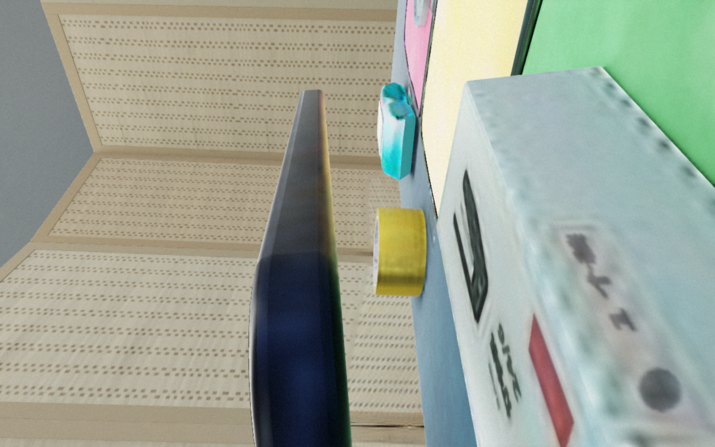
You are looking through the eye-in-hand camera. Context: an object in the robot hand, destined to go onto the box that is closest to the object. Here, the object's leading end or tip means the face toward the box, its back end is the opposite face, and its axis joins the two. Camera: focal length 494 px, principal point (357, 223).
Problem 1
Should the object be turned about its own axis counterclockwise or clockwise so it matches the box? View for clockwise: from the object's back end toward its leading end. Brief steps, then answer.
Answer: Across its leading end, its midline runs from (326, 125) to (347, 398)
Matched to the box, that would run from (328, 144) to (345, 367)
So it's rolled about 17° counterclockwise
Final answer: clockwise
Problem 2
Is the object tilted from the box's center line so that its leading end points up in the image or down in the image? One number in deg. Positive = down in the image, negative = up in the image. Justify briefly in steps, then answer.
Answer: Leading end at (338, 278)
10 mm back along its center line: (301, 281)
If it were straight, that would be at (301, 276)
The difference has a component of 4.4 px down in the image
At about 3.7 px/mm, that's 4.4 / 3.7 = 1.2 mm
Its back end leans asin(1.2 / 10) = 7° that way, so its leading end points up in the image
Final answer: -7
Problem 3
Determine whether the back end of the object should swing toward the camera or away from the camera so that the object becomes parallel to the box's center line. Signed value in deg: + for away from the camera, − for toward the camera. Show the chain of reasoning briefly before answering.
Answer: If it were straight, the object would be seen about 91° from end-on
It's seen about 90° from end-on
Its back end leans 91 - 90 = 1° toward the camera, so its leading end points away from the camera
Final answer: 1
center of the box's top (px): (479, 284)
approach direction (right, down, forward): [1.00, 0.04, 0.02]
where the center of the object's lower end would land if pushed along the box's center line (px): (479, 283)
